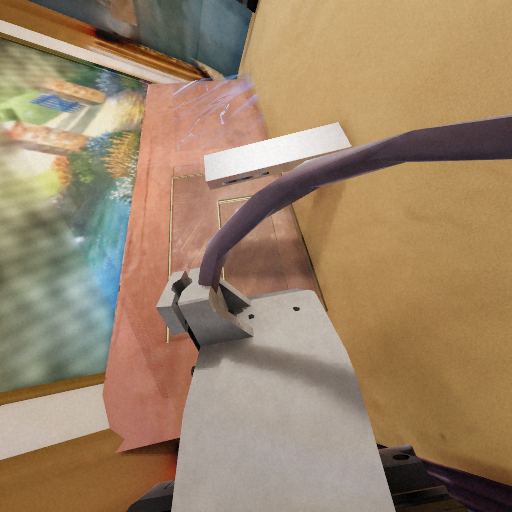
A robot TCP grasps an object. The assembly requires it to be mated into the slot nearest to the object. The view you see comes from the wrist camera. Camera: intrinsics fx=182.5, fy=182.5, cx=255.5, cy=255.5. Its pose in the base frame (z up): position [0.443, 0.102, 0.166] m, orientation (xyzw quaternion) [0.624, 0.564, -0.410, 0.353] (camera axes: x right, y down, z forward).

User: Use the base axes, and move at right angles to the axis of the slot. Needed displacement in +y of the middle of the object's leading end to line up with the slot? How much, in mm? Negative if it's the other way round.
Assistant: 4
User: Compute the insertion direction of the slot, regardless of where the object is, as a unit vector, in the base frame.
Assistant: [-0.95, -0.32, 0.00]
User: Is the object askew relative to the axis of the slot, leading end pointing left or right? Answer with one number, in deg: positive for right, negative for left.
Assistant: 1
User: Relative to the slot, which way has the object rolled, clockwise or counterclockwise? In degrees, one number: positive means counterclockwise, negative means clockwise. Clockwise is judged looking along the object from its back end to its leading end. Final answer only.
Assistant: -4
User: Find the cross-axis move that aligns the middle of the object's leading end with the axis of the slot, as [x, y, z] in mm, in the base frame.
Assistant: [-1.5, 4.4, -5.1]
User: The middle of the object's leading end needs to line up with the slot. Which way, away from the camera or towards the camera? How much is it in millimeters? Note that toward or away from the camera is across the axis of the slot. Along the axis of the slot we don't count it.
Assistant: towards, 2 mm
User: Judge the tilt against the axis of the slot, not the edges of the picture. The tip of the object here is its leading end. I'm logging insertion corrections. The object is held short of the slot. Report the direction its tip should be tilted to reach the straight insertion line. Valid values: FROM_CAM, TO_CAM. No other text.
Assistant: FROM_CAM
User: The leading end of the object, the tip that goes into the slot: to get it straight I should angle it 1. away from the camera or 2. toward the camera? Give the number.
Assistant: 1
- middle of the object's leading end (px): (242, 196)
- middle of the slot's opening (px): (245, 178)
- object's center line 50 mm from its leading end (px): (248, 239)
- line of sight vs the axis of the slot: 43°
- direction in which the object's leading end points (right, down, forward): [-0.15, -0.92, 0.37]
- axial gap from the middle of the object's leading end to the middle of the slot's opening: 22 mm
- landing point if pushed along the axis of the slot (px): (239, 180)
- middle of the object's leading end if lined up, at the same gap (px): (248, 194)
